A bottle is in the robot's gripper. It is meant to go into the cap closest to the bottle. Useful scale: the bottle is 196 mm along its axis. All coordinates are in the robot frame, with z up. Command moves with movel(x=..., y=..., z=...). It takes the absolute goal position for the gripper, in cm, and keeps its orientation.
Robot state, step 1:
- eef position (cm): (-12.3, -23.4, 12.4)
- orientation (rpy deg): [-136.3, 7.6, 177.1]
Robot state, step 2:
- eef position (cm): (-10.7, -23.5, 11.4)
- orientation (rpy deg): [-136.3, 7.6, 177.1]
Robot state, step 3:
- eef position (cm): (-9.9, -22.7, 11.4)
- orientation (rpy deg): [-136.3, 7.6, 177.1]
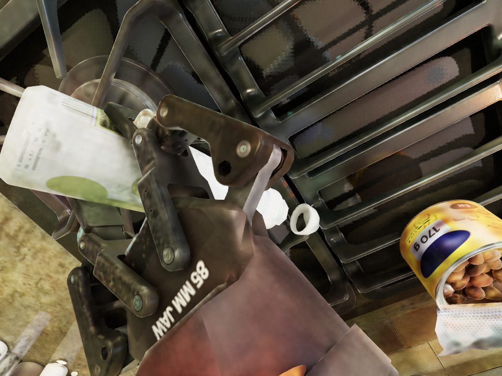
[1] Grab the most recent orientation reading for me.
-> [-136.3, 7.6, 177.1]
